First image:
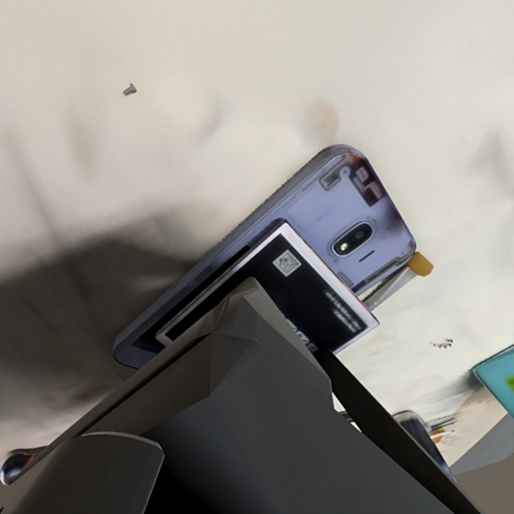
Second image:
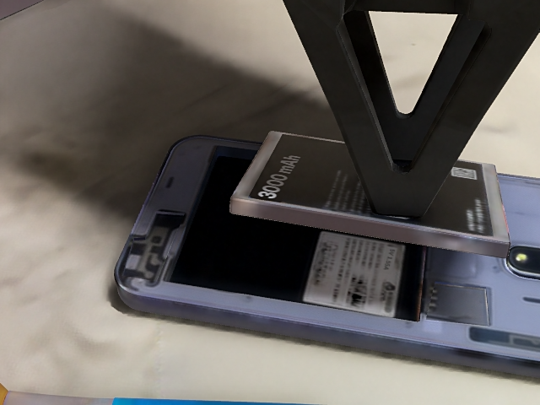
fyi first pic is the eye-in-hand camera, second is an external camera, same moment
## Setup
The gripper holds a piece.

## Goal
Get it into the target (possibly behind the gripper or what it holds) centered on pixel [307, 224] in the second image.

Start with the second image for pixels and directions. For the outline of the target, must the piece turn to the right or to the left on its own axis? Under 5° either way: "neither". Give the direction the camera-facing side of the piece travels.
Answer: neither
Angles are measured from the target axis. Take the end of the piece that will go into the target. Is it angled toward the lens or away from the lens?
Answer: Toward the lens
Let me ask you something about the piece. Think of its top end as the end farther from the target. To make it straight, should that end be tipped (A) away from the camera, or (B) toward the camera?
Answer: B
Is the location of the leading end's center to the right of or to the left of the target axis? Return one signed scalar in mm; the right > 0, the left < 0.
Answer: 20.3
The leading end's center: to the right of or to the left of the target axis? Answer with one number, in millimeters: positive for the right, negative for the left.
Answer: 20.3
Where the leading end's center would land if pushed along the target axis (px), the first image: (258, 301)
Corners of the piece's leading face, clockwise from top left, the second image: (268, 143), (492, 177), (508, 260), (228, 213)
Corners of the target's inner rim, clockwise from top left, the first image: (130, 343), (246, 243), (326, 308), (225, 379)
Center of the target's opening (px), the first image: (233, 325)
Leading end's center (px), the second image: (372, 193)
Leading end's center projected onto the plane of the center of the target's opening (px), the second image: (368, 226)
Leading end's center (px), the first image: (265, 324)
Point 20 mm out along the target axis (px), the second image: (308, 180)
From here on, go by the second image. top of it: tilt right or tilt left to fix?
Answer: left
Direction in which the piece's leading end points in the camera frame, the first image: [0.02, -0.34, 0.94]
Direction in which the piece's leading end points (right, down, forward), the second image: [-0.09, 0.91, 0.41]
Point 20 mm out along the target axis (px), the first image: (239, 358)
